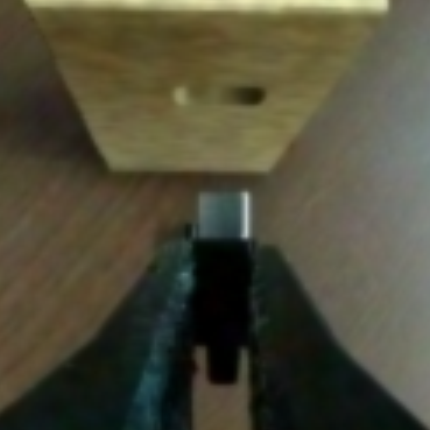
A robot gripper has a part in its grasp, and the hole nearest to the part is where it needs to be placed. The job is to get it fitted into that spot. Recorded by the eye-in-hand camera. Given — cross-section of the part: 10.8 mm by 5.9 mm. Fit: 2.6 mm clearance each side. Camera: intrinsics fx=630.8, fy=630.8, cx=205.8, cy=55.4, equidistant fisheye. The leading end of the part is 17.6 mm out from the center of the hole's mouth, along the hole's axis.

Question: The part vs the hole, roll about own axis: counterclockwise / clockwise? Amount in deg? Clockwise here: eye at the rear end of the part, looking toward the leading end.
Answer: 15° counterclockwise
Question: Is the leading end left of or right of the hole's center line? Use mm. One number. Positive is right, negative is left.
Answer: 1
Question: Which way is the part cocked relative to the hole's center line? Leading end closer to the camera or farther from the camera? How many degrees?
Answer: 6° closer
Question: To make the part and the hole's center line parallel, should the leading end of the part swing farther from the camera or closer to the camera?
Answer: farther
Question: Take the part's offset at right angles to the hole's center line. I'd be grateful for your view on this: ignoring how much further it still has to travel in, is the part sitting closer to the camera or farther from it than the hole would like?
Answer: closer
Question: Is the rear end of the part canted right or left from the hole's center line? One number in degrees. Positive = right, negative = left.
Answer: 0
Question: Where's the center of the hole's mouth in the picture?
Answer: (219, 96)
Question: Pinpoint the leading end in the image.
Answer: (224, 192)
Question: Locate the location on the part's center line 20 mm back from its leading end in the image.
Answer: (223, 314)
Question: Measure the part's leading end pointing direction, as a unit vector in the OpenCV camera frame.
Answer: [0.01, -0.96, 0.27]
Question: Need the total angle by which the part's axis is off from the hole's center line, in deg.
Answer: 6
